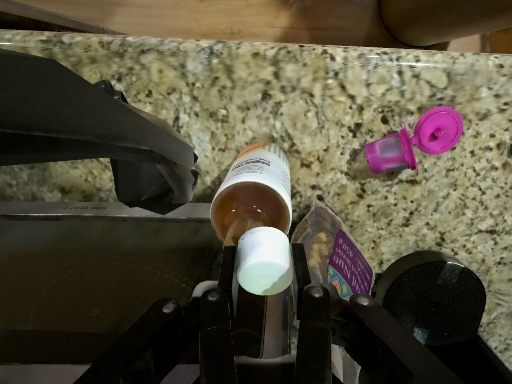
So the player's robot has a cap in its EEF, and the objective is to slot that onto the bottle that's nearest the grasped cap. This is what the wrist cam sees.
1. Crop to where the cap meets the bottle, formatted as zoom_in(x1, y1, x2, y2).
zoom_in(200, 180, 330, 310)
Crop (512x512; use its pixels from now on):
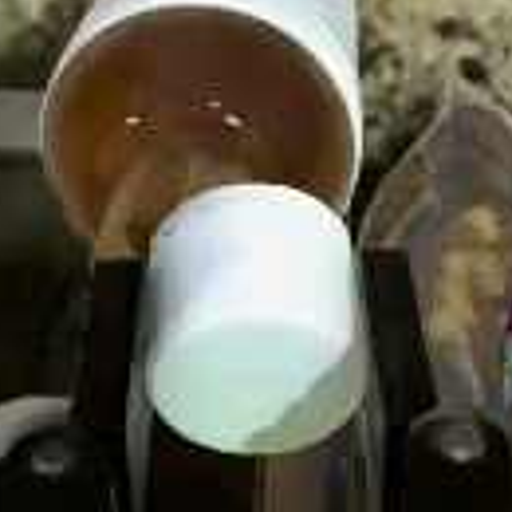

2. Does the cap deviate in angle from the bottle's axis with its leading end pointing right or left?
Left

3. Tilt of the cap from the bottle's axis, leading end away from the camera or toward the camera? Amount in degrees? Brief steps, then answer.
Leading end at [250, 258]
20 mm back along its center line: [251, 365]
If it were straight, that would be at [241, 329]
The difference has a component of 38.4 px away from the camera
At about 6.44 px/mm, that's 38.4 / 6.44 = 6.0 mm
Its tail end leans asin(6.0 / 20) = 17° that way, so its leading end points toward the camera
Final answer: Toward, 17°

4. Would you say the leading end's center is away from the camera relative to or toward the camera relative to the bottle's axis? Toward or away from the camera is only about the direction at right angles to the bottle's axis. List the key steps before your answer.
Leading end at [250, 258], bottle at [168, 280]
Gap along the axis ≈ 9.0 mm
Pushed straight on, it lands at [253, 231]
Its miss has a component of 63.3 px toward the camera
Scale that way ≈ 5.7 px/mm
Offset = 63.3 / 5.7 = 11.1 mm
Final answer: Toward

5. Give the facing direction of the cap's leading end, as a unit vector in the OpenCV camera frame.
[0.01, -0.60, 0.80]

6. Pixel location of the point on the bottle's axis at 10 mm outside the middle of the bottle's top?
[161, 312]

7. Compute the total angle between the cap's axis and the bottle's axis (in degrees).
19°
